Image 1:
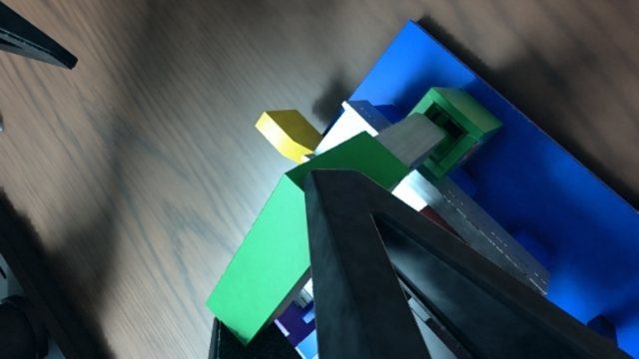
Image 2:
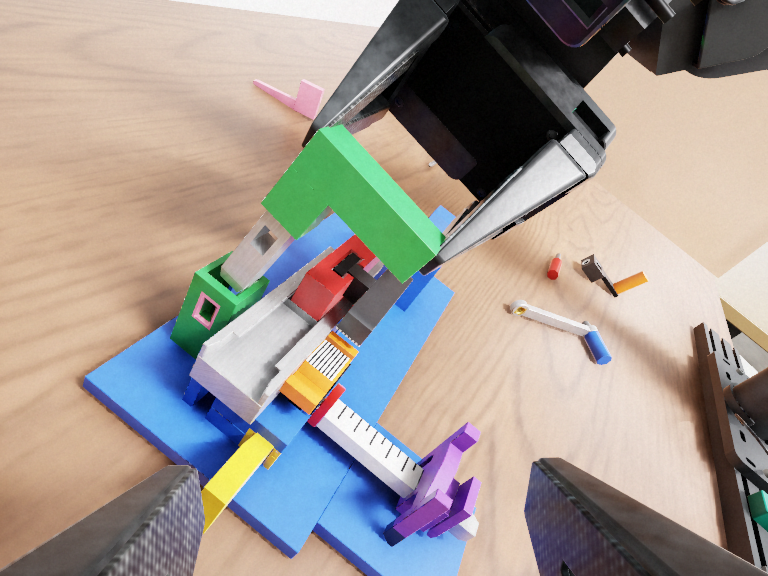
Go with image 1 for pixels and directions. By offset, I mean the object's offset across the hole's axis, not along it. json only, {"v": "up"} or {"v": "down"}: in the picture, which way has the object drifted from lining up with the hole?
{"v": "up"}

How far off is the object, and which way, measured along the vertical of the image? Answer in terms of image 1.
1.1 mm toward the top

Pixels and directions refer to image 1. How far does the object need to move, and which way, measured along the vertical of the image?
1.1 mm toward the bottom

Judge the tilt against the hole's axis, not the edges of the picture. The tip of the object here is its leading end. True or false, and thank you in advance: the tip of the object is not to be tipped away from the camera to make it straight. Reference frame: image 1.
False

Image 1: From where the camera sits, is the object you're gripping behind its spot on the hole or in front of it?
Behind

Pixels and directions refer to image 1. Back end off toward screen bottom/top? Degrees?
Toward screen bottom, 8°

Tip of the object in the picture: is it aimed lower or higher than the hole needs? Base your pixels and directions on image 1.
higher
